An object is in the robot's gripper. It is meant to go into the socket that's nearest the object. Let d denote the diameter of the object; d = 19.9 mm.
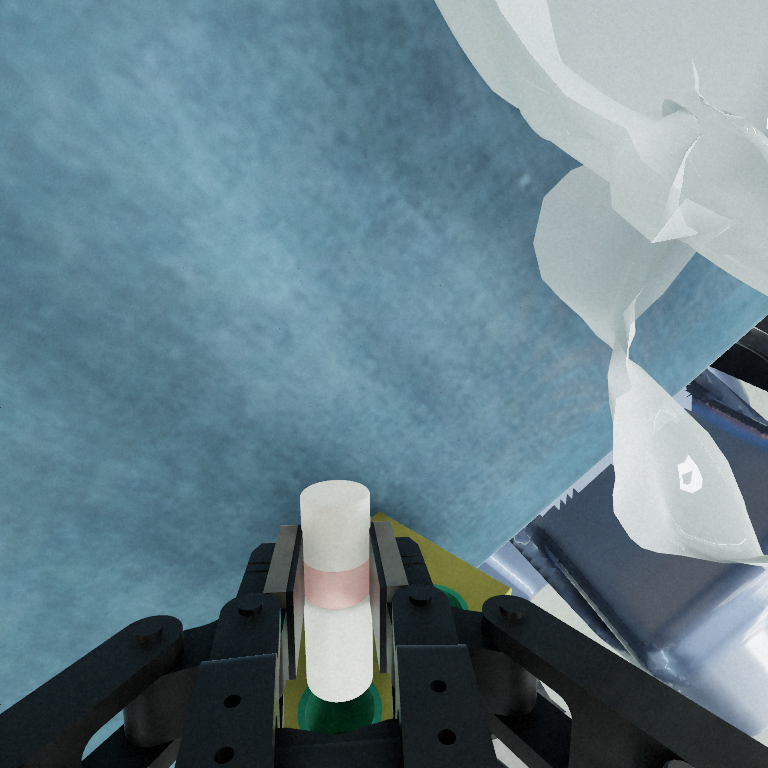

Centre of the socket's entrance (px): (340, 708)
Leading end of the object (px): (340, 677)
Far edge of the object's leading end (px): (339, 654)
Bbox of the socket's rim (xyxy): [304, 675, 374, 745]
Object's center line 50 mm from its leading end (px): (336, 524)
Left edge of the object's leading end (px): (307, 681)
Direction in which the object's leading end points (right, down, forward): [0.01, 0.98, 0.19]
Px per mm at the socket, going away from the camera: 3.2
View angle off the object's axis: 49°

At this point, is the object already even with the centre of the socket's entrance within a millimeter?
No
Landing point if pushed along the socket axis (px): (341, 707)
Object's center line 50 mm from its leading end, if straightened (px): (334, 551)

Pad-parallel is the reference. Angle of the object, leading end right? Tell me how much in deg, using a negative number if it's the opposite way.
1

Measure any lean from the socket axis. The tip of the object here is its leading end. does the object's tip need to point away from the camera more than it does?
yes
